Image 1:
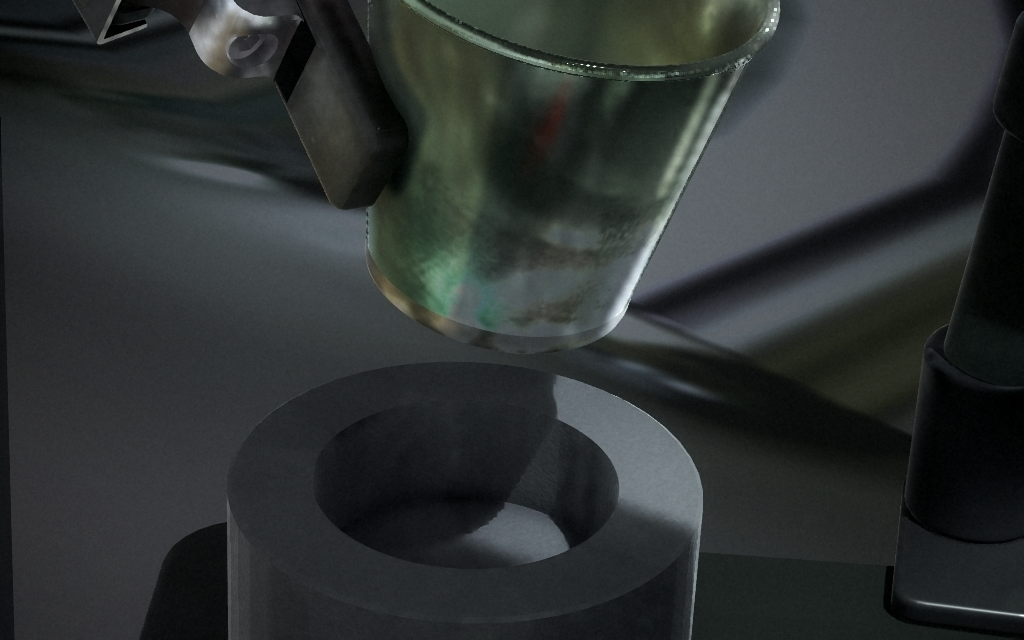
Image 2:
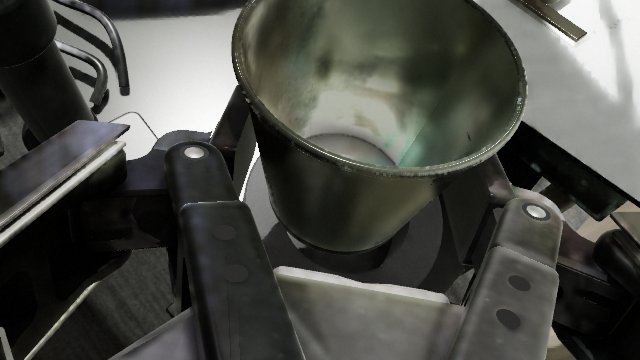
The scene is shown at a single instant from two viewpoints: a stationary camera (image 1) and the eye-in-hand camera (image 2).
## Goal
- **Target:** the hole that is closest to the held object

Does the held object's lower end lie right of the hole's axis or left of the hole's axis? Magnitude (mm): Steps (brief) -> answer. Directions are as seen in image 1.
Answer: Bottom at [495, 278], hole at [465, 480]
Gap along the axis ≈ 33.3 mm
Pushed straight in, it lands at [488, 439]
Its miss has a component of 20.9 px right
Scale that way ≈ 5.6 px/mm
Offset = 20.9 / 5.6 = 3.7 mm
So: Right, 3.7 mm
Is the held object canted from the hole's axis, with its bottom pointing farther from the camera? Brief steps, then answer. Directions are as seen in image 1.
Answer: If it were straight, the held object would be seen about 61° from end-on
It's seen about 57° from end-on
Its top leans 61 - 57 = 4° closer to the camera, so its bottom points farther from the camera
So: Yes
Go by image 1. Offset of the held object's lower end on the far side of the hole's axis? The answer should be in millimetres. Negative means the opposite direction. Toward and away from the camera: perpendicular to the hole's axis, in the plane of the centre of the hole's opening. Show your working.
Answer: Image 1: bottom at [495, 278], hole at [465, 480]
Image 2: bottom at [338, 193], hole at [346, 207]
Let g be the gap along the axis, d the offset away from image 1's camera, and s the offset to the right in image 1
s ≈ 3.7 mm
In image 1 it looks 35.4 mm out along the axis: 0.84 g + 0.54 d = 35.4
In image 2 it looks 2.1 mm out along the axis: 0.43 g - 0.9 d + 0.1 s = 2.1
Solving: g = 33.2 mm, d = 13.9 mm
So: 13.9
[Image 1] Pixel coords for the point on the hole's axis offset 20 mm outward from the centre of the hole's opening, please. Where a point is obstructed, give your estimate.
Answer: [469, 383]
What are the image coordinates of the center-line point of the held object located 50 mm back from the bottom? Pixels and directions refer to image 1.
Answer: [556, 31]
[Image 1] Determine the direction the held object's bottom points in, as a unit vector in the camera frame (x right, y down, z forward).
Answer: [-0.20, 0.81, 0.56]
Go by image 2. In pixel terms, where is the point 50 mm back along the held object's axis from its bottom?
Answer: [369, 90]
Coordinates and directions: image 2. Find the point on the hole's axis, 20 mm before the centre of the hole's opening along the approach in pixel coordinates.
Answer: [360, 189]
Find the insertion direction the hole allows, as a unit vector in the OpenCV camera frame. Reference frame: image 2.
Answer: [-0.20, 0.39, 0.90]
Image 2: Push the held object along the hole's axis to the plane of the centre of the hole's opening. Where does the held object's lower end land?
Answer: [318, 224]
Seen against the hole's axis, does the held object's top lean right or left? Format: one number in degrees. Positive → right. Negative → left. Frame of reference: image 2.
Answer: -4
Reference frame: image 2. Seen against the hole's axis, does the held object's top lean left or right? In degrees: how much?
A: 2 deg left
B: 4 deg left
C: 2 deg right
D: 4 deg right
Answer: B
